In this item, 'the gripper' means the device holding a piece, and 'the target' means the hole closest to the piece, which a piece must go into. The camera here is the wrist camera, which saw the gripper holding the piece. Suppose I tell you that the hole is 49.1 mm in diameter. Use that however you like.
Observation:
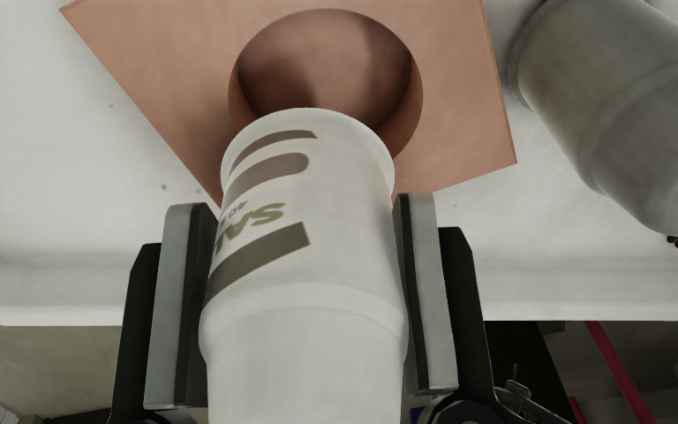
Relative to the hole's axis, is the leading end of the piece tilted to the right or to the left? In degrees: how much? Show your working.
Leading end at (308, 178)
50 mm back along its center line: (306, 349)
If it were straight, that would be at (306, 345)
The difference has a component of 0.2 px to the right
At about 5.42 px/mm, that's 0.2 / 5.42 = 0.0 mm
Its back end leans asin(0.0 / 50) = 0° that way
Answer: 0°
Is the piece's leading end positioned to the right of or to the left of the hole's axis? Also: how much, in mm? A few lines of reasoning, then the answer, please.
Leading end at (308, 178), hole at (326, 107)
Gap along the axis ≈ 8.5 mm
Pushed straight in, it lands at (308, 159)
Its miss has a component of 17.9 px to the left
Scale that way ≈ 3.78 px/mm
Offset = 17.9 / 3.78 = 4.7 mm
Answer: Left, 4.7 mm
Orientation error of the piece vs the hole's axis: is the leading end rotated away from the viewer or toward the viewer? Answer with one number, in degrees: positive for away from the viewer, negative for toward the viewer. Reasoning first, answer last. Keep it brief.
Leading end at (308, 178)
50 mm back along its center line: (306, 349)
If it were straight, that would be at (306, 345)
The difference has a component of 4.4 px away from the viewer
At about 3.01 px/mm, that's 4.4 / 3.01 = 1.5 mm
Its back end leans asin(1.5 / 50) = 2° that way, so its leading end points toward the viewer
Answer: -2
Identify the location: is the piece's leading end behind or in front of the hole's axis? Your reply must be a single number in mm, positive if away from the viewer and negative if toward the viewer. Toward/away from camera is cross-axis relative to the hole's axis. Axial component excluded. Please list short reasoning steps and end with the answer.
Leading end at (308, 178), hole at (326, 107)
Gap along the axis ≈ 8.5 mm
Pushed straight in, it lands at (308, 159)
Its miss has a component of 51.5 px away from the viewer
Scale that way ≈ 3.23 px/mm
Offset = 51.5 / 3.23 = 15.9 mm
Answer: +15.9
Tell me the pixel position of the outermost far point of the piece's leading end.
(310, 236)
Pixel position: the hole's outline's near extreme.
(326, 7)
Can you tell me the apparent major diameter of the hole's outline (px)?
195 px
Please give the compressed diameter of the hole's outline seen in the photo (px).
174 px
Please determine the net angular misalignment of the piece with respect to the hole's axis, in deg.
2°
